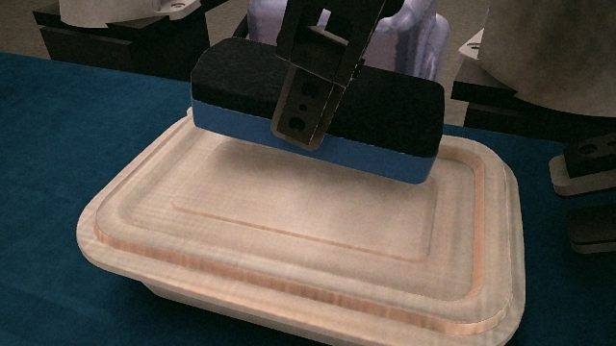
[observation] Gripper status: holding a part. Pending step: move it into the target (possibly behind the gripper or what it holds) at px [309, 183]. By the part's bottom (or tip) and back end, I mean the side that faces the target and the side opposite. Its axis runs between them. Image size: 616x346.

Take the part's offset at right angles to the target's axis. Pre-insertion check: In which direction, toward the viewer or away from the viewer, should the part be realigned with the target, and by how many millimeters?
Toward the viewer, 28 mm

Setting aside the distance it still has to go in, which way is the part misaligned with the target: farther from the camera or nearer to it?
Farther

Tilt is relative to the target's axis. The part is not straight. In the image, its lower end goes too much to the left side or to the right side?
left

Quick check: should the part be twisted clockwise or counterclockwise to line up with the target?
clockwise

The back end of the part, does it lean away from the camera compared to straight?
No

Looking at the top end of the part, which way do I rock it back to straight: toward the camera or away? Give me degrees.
Away from the camera, 2°

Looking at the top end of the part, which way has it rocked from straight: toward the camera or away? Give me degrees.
Toward the camera, 2°

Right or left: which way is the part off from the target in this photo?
It's off to the right.

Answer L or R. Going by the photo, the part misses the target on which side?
R
